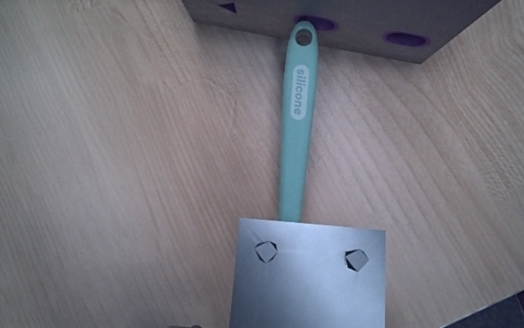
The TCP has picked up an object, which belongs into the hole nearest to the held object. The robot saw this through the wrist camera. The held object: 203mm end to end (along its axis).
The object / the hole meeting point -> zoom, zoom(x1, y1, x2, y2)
zoom(220, 0, 400, 180)
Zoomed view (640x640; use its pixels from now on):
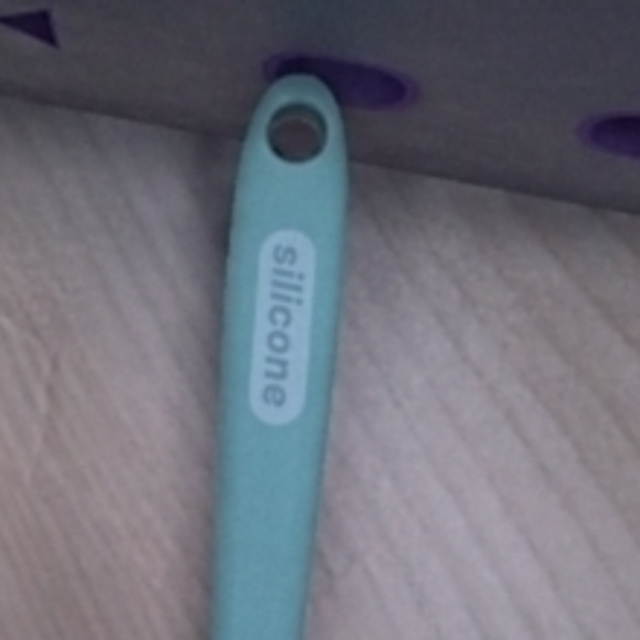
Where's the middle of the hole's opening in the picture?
(340, 82)
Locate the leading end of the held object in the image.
(300, 77)
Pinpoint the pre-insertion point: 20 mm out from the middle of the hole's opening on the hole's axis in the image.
(307, 234)
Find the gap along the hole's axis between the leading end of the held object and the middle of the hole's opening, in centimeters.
0.04
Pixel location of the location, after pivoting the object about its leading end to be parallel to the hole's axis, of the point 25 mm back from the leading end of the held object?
(259, 268)
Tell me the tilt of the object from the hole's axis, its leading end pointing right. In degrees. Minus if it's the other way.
-8
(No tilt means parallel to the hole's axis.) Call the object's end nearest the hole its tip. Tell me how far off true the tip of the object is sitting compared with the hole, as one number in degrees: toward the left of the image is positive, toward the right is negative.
8°
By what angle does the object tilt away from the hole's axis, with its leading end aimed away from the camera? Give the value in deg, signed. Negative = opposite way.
-4
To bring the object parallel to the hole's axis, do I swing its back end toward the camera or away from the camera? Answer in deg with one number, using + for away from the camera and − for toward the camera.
-4
